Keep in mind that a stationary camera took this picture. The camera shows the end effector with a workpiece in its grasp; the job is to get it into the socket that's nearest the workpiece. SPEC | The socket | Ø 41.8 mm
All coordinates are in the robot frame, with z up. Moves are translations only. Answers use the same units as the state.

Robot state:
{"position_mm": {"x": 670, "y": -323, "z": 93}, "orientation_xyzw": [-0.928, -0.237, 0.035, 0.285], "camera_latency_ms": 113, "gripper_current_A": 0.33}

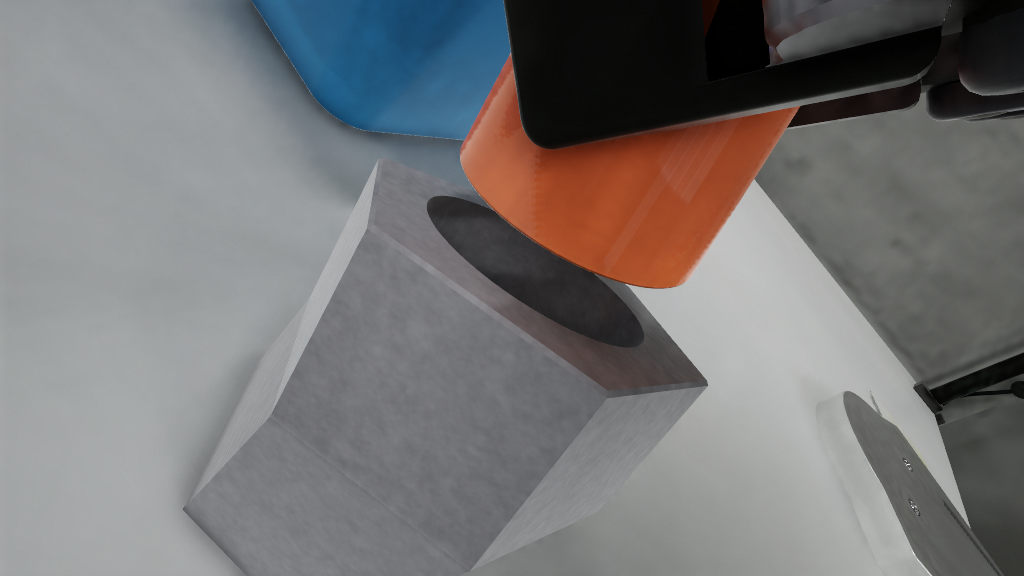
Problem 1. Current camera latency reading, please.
113 ms

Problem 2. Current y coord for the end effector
-323
